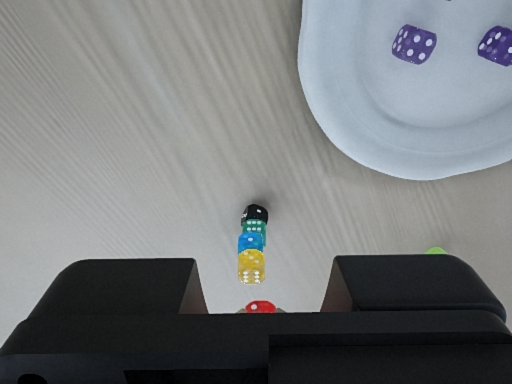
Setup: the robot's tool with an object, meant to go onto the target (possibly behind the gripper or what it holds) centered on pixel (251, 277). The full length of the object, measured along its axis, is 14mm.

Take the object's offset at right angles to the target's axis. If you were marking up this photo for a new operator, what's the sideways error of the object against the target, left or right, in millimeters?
Right, 4.4 mm
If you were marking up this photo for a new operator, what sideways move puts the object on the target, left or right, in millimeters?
Left, 4.4 mm
